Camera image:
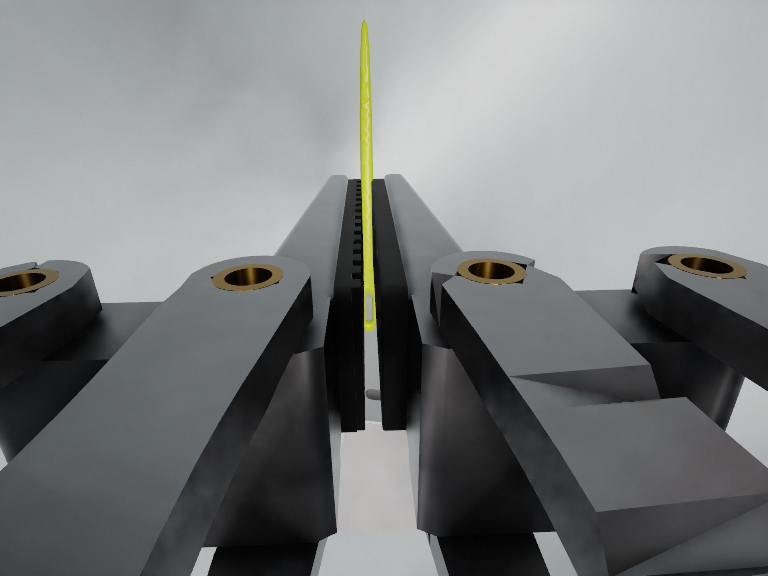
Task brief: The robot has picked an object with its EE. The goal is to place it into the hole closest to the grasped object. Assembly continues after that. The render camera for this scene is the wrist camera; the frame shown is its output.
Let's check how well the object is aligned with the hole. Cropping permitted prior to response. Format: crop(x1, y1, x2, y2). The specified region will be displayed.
crop(250, 210, 480, 440)
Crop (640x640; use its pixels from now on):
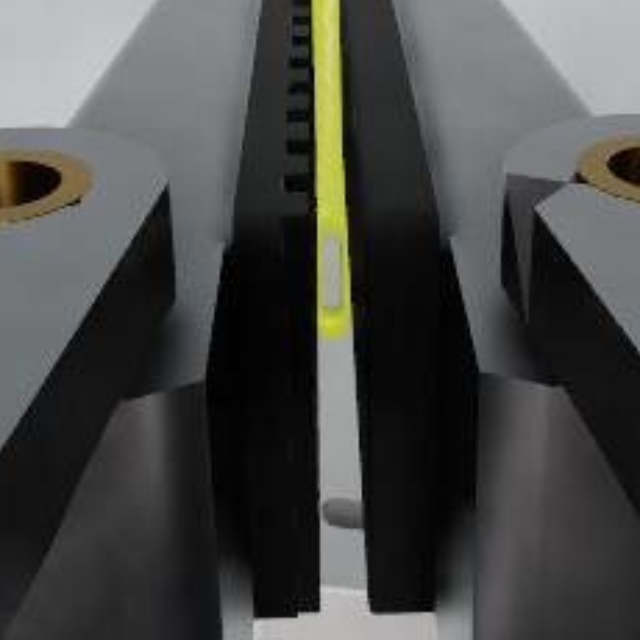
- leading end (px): (331, 337)
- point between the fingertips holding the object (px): (326, 35)
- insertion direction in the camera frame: [-0.19, 0.86, 0.46]
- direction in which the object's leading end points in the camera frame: [0.00, 0.88, 0.47]
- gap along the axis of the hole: 0.0190 m
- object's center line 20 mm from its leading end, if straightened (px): (371, 154)
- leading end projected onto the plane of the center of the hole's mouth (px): (299, 488)
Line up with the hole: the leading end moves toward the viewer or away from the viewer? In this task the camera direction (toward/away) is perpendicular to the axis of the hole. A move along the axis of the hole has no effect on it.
toward
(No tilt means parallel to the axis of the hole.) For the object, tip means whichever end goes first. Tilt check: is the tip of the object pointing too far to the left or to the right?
right
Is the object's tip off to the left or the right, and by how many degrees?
The right, 11°
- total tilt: 11°
